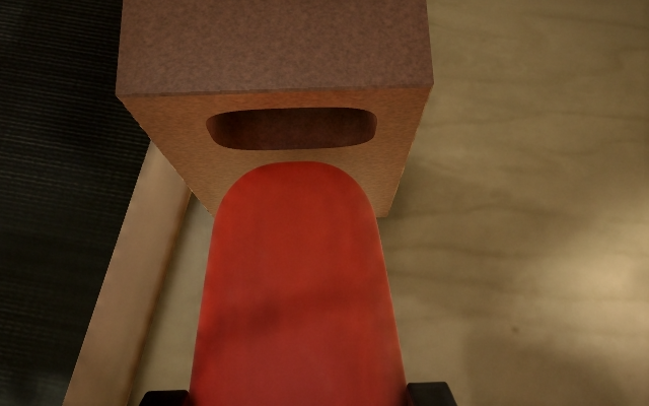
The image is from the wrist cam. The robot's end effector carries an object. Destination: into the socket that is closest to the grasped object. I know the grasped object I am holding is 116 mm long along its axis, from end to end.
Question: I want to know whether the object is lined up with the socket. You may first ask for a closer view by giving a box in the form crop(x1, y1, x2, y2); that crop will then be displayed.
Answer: crop(120, 0, 520, 400)
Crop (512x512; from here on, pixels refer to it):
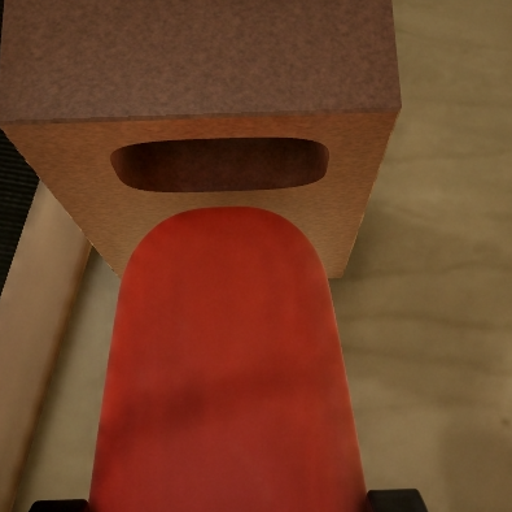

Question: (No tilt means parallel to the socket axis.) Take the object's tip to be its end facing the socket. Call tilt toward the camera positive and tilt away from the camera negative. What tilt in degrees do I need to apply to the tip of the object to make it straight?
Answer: +13°
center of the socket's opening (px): (221, 167)
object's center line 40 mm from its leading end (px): (227, 451)
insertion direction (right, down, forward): [-0.03, -0.96, 0.28]

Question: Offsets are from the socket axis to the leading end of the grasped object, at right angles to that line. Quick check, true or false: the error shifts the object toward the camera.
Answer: False
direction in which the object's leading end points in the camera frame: [-0.04, -0.87, 0.49]
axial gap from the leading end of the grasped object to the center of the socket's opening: 6.4 mm
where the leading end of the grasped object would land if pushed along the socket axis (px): (223, 189)
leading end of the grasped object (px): (224, 223)
